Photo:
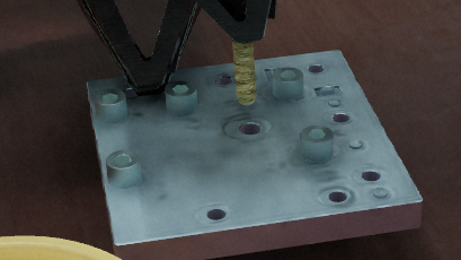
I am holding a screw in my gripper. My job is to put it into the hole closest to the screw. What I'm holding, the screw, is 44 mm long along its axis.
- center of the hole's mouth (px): (250, 128)
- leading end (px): (246, 100)
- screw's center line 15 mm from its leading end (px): (244, 69)
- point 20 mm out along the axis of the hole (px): (249, 84)
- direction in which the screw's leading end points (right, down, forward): [0.06, 0.77, 0.63]
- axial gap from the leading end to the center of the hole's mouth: 7.7 mm
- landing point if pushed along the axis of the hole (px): (246, 116)
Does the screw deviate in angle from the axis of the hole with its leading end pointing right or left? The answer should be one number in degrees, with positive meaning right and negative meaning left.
2
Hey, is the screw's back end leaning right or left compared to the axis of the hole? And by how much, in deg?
left, 2°
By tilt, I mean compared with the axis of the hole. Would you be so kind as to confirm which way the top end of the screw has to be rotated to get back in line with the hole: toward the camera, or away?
Away
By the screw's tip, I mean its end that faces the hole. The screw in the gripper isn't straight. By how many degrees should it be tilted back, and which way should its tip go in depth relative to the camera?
6°, tip toward the camera
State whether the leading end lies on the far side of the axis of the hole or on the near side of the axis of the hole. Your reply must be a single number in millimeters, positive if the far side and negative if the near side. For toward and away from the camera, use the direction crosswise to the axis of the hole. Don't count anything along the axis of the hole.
8.4
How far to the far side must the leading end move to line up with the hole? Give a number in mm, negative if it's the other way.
-8.4
